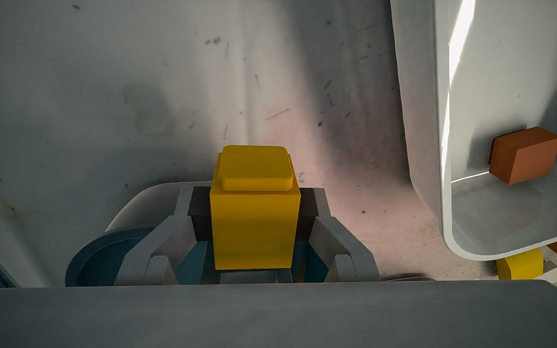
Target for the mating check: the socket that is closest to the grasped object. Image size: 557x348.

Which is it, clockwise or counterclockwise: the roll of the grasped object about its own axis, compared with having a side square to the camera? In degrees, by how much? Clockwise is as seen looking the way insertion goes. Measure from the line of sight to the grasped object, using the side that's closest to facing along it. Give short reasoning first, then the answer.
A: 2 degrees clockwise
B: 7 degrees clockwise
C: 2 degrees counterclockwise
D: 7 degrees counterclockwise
Across its leading end, its midline runs from (218,241) to (286,240)
Square to the camera, that would run from (219,241) to (286,241)
So it's rolled about 2° counterclockwise
So: C
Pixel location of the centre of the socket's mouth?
(249,296)
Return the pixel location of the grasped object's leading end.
(253,241)
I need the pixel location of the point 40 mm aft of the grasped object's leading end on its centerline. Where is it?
(255,167)
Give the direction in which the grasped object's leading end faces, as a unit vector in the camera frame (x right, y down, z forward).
[-0.07, 0.85, 0.52]
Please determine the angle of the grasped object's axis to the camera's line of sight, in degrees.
45 degrees
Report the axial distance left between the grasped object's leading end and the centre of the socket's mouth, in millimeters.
41.1 mm
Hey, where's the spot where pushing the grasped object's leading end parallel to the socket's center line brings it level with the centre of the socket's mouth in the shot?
(252,295)
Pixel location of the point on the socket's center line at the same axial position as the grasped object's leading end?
(249,241)
